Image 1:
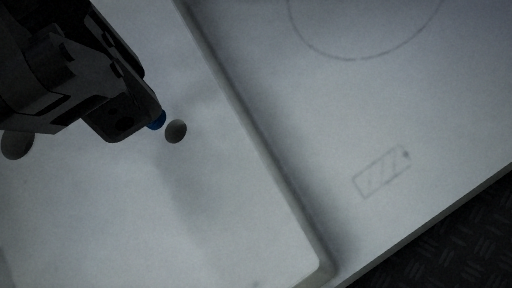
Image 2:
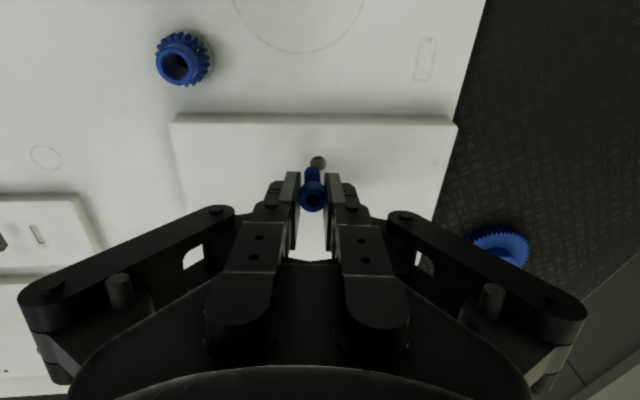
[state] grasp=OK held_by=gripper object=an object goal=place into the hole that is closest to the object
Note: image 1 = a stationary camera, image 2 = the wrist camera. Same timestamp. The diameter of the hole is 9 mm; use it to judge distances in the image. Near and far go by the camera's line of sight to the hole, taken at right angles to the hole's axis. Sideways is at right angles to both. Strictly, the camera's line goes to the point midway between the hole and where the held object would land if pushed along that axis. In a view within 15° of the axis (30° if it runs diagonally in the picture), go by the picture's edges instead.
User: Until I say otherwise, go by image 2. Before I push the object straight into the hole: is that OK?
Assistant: No. Swing the object's rear end 2.8° right and 2.9° away from the camera, pivoting on its leading end. Move the object 4.1 mm right and 1.0 mm toward the camera. Then push it straight in.
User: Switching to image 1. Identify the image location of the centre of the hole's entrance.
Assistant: (175, 131)
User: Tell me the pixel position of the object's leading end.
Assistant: (157, 119)
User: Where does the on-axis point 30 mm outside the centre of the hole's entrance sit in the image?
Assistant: (126, 102)
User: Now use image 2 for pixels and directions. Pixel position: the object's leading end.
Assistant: (312, 172)
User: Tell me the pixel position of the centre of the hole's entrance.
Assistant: (318, 163)
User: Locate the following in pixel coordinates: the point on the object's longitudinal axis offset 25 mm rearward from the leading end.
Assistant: (312, 196)
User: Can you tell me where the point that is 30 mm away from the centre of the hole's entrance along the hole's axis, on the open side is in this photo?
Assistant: (323, 193)
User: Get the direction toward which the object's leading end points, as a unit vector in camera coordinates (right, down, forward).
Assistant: [-0.03, -0.52, 0.85]
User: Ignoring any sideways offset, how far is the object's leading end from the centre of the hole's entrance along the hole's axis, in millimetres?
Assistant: 6.9 mm
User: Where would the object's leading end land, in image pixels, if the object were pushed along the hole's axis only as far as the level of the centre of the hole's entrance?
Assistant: (311, 166)
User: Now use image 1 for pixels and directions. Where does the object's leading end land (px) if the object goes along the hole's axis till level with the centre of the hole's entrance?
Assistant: (167, 126)
